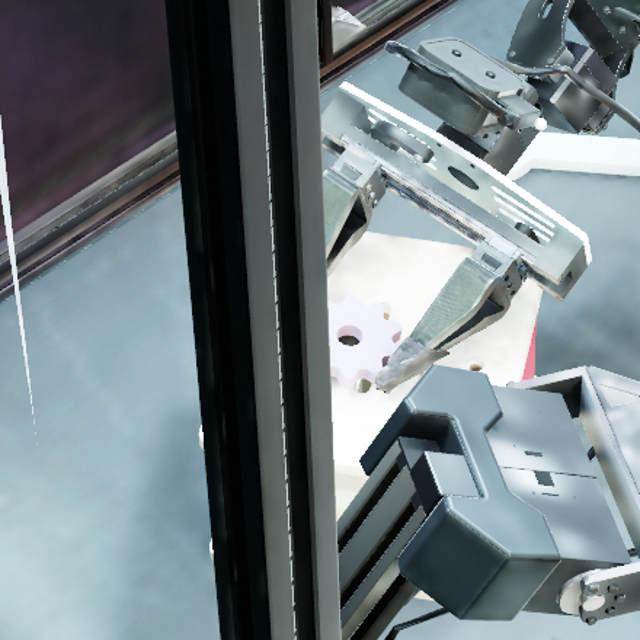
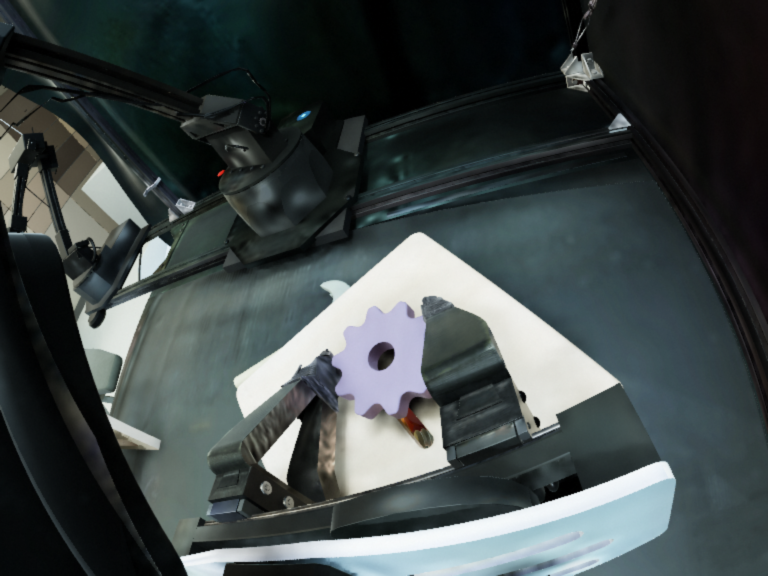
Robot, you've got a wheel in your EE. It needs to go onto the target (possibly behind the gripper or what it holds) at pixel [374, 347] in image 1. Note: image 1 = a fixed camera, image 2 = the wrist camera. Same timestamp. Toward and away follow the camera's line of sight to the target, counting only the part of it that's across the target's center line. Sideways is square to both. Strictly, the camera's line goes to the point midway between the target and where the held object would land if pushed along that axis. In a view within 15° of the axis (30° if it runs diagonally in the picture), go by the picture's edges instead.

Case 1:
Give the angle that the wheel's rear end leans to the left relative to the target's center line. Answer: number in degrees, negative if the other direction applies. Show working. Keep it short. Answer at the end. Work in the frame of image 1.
Leading end at (348, 345)
10 mm back along its center line: (349, 333)
If it were straight, that would be at (347, 333)
The difference has a component of 2.1 px to the right
At about 2.0 px/mm, that's 2.1 / 2.0 = 1.0 mm
Its rear end leans asin(1.0 / 10) = 6° that way, so its leading end points to the left
=> -6

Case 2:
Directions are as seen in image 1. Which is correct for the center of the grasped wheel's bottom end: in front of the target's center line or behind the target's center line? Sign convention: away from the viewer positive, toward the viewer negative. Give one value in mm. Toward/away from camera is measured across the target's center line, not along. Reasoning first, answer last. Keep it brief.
Image 1: leading end at (348, 345), target at (374, 347)
Image 2: leading end at (390, 362), target at (390, 400)
Let g be the gap along the axis, d the offset away from image 1's camera, and s the offset to the right in image 1
s ≈ -13.4 mm
In image 1 it looks 1.3 mm out along the axis: 0.62 g + 0.79 d = 1.3
In image 2 it looks 10.6 mm out along the axis: 0.5 g - 0.86 d - 0.04 s = 10.6
Solving: g = 9.8 mm, d = -6.0 mm
=> -6.0

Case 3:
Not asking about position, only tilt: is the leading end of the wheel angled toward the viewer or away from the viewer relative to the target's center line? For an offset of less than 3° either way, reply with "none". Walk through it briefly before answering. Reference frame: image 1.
If it were straight, the wheel would be seen about 38° from end-on
It's seen about 37° from end-on
Its rear end leans 38 - 37 = 1° toward the viewer, so its leading end points away from the viewer
=> none

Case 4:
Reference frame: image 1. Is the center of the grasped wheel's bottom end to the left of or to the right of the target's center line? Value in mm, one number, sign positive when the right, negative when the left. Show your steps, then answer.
Leading end at (348, 345), target at (374, 347)
Gap along the axis ≈ 9.9 mm
Pushed straight on, it lands at (348, 357)
Its miss has a component of 26.5 px to the left
Scale that way ≈ 1.98 px/mm
Offset = 26.5 / 1.98 = 13.4 mm
=> -13.4
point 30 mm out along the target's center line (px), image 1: (373, 310)
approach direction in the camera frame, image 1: [0.08, 0.60, 0.79]
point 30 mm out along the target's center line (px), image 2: (361, 376)
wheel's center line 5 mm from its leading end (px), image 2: (385, 359)
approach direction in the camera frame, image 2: [0.40, 0.56, 0.73]
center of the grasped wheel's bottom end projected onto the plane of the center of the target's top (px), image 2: (398, 371)

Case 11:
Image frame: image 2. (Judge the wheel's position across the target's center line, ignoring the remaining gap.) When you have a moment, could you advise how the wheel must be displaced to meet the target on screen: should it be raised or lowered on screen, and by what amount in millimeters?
Lowered, 12.6 mm

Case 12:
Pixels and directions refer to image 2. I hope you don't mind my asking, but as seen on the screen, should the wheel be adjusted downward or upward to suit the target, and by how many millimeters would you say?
Downward, 12.6 mm
